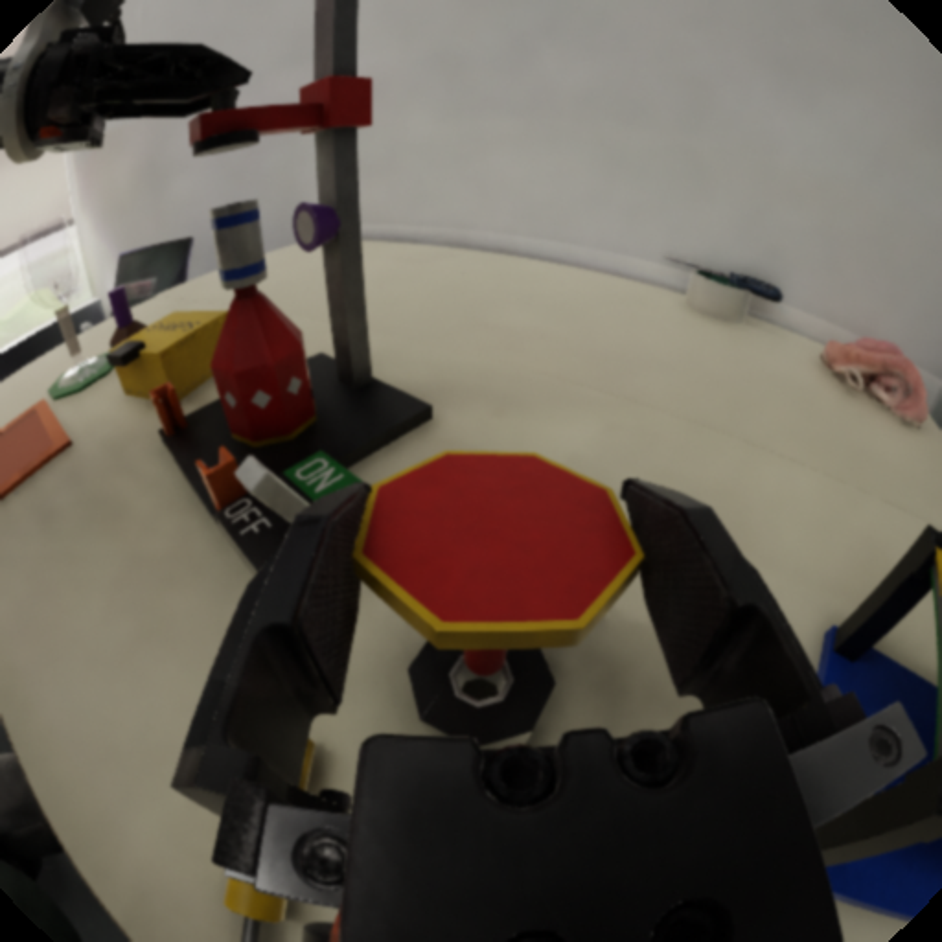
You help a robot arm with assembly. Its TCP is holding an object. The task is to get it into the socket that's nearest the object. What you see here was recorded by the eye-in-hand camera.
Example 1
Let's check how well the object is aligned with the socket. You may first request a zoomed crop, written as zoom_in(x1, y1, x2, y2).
zoom_in(390, 560, 590, 760)
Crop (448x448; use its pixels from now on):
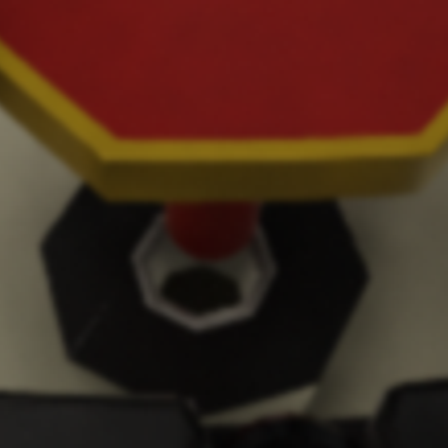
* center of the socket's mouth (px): (204, 263)
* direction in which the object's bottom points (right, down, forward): [-0.04, 0.85, 0.53]
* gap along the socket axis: 1.5 mm
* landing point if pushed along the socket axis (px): (209, 235)
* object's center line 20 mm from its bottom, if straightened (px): (218, 165)
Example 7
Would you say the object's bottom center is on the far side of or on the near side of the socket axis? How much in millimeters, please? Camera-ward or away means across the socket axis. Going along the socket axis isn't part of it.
4.6 mm to the far side
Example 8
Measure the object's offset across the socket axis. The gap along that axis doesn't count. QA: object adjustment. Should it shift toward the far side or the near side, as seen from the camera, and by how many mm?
Near side, 4.6 mm
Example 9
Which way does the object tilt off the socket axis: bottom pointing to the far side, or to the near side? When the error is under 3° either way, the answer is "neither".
near side
